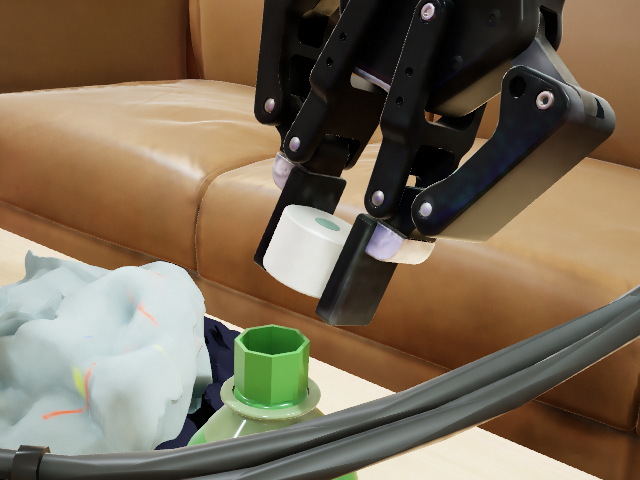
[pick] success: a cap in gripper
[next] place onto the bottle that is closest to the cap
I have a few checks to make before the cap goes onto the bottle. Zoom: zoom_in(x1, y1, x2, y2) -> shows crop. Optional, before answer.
zoom_in(220, 190, 460, 430)
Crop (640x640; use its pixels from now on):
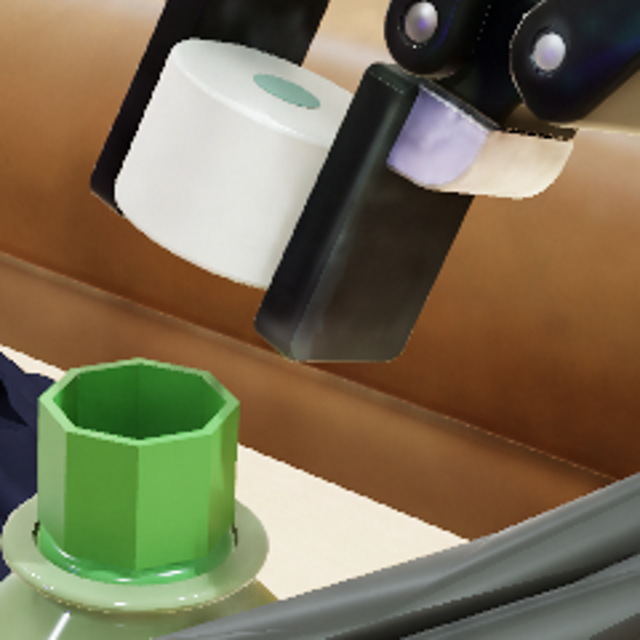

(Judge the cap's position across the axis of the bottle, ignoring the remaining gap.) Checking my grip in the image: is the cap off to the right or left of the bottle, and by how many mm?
Right, 9.8 mm

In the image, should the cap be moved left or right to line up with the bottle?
Left

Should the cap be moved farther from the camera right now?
No

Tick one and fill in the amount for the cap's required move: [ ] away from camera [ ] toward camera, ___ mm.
Toward camera, 10.5 mm
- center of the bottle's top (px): (139, 400)
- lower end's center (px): (223, 236)
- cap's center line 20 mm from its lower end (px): (284, 95)
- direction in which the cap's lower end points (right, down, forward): [-0.39, 0.88, 0.28]
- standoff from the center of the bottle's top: 18.0 mm
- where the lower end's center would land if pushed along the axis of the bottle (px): (218, 366)
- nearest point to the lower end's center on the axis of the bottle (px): (143, 266)
